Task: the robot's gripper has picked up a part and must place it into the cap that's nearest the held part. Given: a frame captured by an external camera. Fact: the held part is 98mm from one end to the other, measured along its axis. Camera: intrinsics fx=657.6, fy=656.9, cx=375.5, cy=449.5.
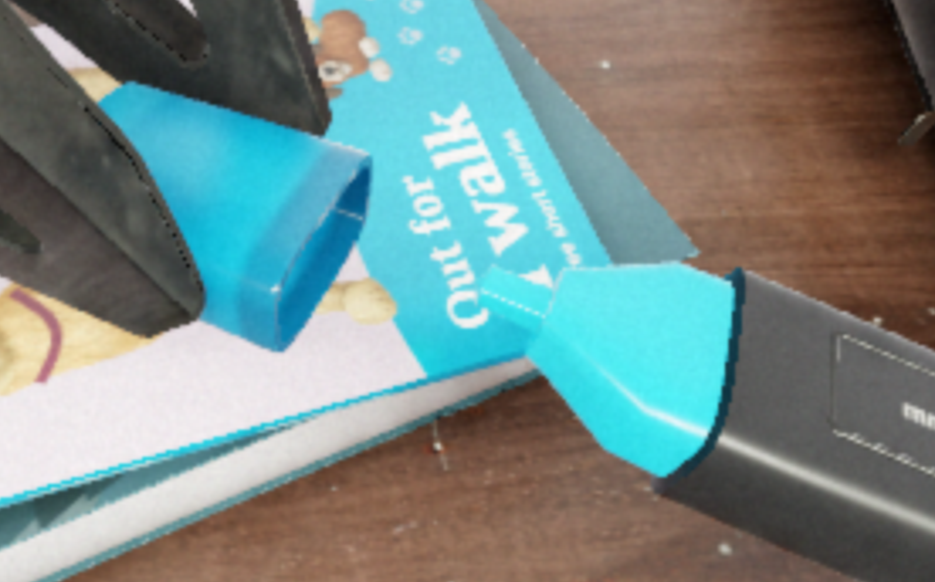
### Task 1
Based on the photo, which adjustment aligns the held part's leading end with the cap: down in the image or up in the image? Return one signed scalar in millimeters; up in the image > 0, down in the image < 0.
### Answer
-2.6

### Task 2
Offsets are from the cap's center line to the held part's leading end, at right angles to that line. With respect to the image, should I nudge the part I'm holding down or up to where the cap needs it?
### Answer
down

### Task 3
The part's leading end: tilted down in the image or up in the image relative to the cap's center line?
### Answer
Up

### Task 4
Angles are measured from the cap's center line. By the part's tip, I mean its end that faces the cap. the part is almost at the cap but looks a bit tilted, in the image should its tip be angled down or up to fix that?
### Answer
its tip should be angled down.

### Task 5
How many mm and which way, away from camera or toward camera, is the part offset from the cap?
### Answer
3.6 mm toward the camera.

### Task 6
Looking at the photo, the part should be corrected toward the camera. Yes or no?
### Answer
No

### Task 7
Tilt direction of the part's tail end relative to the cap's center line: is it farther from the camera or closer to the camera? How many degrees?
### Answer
4.8° farther

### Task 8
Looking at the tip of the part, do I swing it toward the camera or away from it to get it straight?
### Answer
Away

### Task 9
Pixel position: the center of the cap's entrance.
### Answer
(327, 252)

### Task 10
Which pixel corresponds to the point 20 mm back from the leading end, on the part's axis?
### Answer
(649, 356)

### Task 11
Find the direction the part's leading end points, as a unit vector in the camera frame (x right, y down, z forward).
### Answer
[-0.91, -0.41, 0.03]

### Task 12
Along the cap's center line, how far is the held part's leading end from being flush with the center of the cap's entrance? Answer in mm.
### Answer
17.6 mm

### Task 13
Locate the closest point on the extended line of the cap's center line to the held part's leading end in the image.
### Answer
(469, 305)

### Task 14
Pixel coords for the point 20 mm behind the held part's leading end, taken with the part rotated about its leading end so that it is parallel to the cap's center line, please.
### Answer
(657, 348)

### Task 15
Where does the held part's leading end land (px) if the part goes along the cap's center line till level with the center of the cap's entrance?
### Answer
(325, 226)
